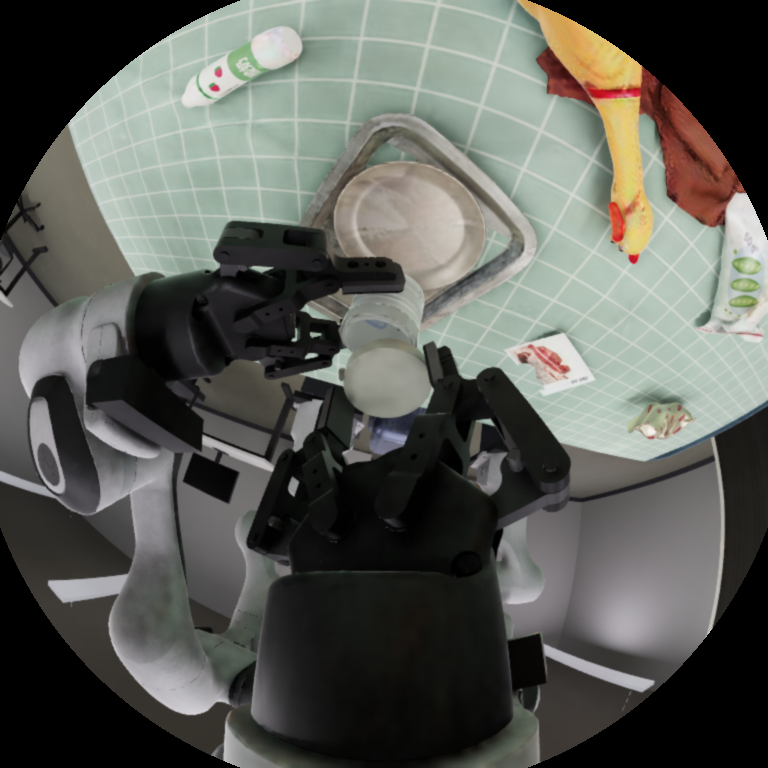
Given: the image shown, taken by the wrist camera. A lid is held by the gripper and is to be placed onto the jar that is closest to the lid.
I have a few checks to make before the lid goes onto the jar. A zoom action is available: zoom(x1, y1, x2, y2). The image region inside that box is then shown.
zoom(310, 250, 490, 430)
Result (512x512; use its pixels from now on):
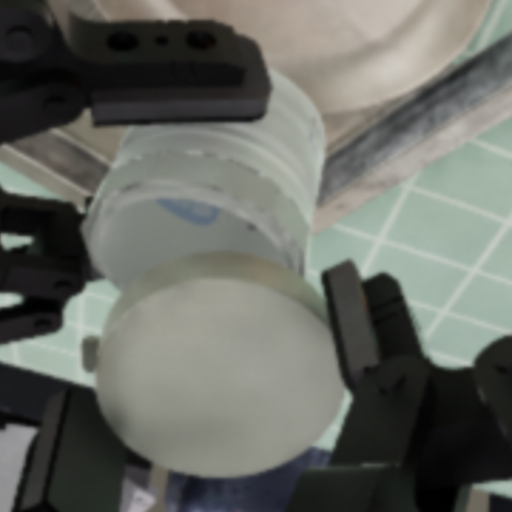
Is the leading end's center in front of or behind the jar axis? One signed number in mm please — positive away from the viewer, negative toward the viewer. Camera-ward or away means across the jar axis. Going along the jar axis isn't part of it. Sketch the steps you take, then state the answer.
Leading end at [210, 356], jar at [191, 265]
Gap along the axis ≈ 13.9 mm
Pushed straight on, it lands at [224, 305]
Its miss has a component of 29.0 px away from the viewer
Scale that way ≈ 2.55 px/mm
Offset = 29.0 / 2.55 = 11.4 mm
Answer: 11.4
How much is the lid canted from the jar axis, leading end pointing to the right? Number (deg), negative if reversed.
-8
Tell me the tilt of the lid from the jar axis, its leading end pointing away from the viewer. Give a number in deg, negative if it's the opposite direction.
25
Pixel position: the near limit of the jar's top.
[207, 198]
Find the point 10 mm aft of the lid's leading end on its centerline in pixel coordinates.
[210, 384]
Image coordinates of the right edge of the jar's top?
[292, 294]
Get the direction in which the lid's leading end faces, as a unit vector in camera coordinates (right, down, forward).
[0.00, -0.61, 0.79]
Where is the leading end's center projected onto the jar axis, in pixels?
[175, 317]
